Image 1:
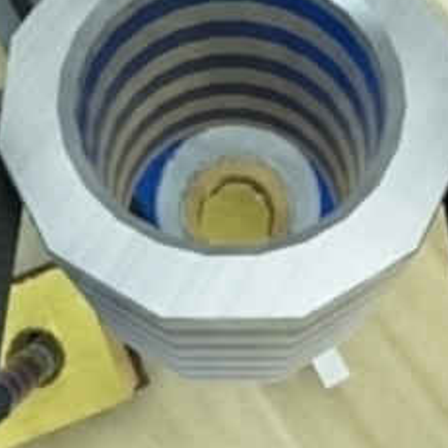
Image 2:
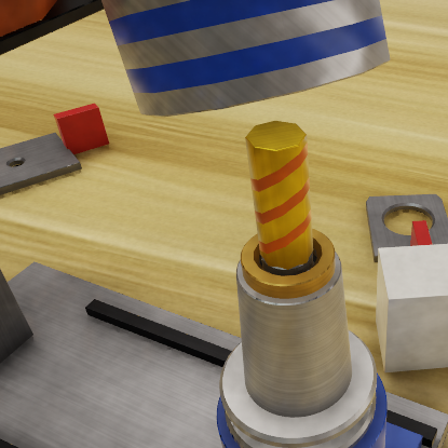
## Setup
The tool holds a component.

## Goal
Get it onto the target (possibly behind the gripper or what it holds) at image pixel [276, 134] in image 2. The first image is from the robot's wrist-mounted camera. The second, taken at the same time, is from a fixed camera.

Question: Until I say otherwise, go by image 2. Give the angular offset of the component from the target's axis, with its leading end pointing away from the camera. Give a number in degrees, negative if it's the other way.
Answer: -20
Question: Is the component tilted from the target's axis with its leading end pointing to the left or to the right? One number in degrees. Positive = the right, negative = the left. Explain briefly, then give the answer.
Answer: Leading end at (268, 84)
10 mm back along its center line: (254, 29)
If it were straight, that would be at (263, 31)
The difference has a component of 9.2 px to the left
At about 5.59 px/mm, that's 9.2 / 5.59 = 1.6 mm
Its rear end leans asin(1.6 / 10) = 9° that way, so its leading end points to the right
So: 9
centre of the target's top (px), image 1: (235, 221)
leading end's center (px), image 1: (231, 224)
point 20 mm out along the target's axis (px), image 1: (234, 230)
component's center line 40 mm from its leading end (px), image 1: (230, 105)
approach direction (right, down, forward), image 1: [0.04, 0.06, 1.00]
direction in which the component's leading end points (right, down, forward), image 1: [0.03, 0.43, 0.90]
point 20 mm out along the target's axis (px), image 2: (267, 36)
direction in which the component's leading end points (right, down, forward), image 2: [0.19, 0.90, 0.39]
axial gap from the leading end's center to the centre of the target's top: 10.9 mm
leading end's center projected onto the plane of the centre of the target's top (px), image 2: (273, 134)
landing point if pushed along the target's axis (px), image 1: (232, 219)
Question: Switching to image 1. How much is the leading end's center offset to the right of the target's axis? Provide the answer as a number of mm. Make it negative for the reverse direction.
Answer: -0.5
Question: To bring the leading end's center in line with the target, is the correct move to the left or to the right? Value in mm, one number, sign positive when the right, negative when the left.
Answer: 0.5
